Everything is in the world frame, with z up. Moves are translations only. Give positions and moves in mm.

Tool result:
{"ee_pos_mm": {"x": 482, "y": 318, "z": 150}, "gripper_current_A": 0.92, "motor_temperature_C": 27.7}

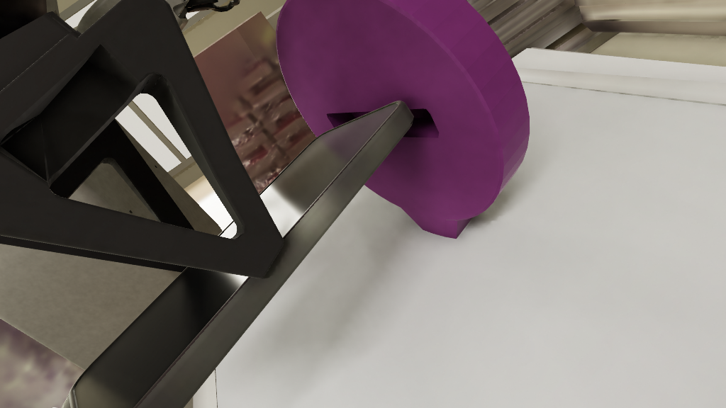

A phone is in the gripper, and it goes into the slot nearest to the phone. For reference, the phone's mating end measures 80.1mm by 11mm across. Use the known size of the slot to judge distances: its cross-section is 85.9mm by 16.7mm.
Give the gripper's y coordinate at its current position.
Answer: 318

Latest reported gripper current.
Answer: 0.92 A
